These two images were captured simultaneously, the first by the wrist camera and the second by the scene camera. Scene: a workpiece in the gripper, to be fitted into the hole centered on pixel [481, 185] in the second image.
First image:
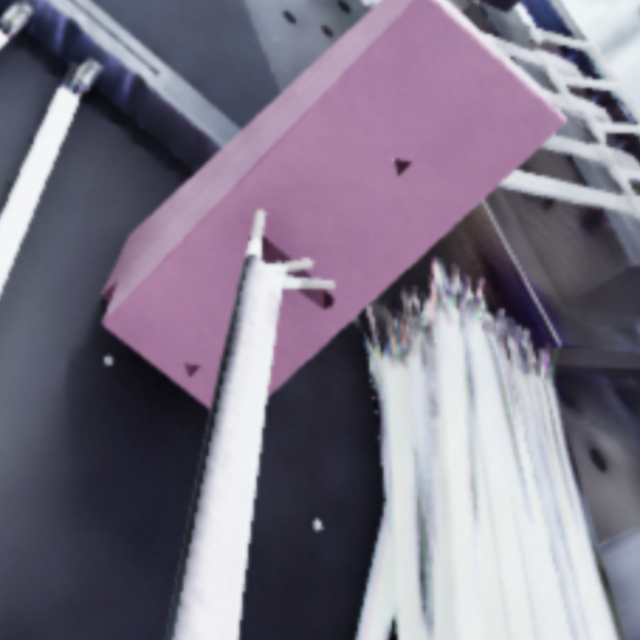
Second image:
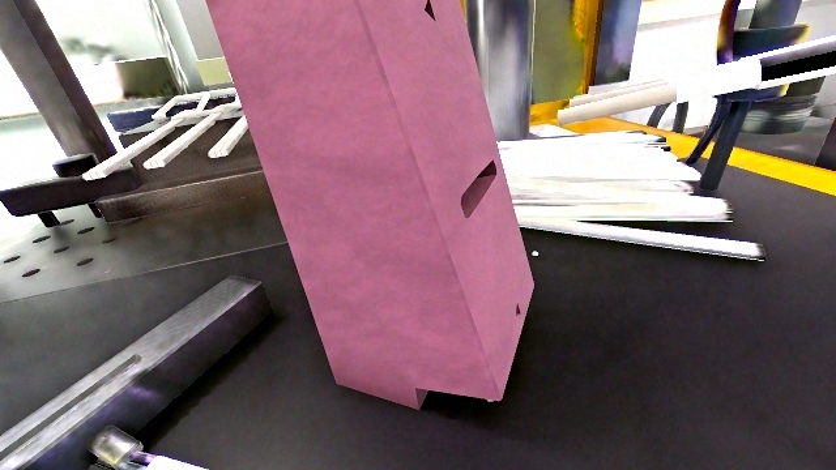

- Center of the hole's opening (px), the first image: [291, 272]
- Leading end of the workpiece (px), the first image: [296, 250]
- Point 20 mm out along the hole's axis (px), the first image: [288, 317]
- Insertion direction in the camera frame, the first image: [0.08, -0.34, 0.94]
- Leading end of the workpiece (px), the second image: [567, 109]
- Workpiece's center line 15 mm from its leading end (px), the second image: [685, 81]
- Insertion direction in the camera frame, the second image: [-0.84, 0.10, 0.53]
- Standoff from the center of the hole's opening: 21.3 mm
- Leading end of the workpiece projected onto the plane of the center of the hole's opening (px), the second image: [447, 141]
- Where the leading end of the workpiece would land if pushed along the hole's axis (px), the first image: [297, 206]

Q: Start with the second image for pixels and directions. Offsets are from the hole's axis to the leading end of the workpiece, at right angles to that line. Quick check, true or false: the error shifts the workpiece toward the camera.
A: True

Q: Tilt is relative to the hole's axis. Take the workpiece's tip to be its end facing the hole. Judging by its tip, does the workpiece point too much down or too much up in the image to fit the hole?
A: up

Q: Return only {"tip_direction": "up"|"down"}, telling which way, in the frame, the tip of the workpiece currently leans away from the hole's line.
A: {"tip_direction": "up"}

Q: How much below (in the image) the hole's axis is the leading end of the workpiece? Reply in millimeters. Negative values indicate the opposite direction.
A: -10.1

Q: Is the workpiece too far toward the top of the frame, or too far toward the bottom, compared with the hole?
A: Too far toward the top
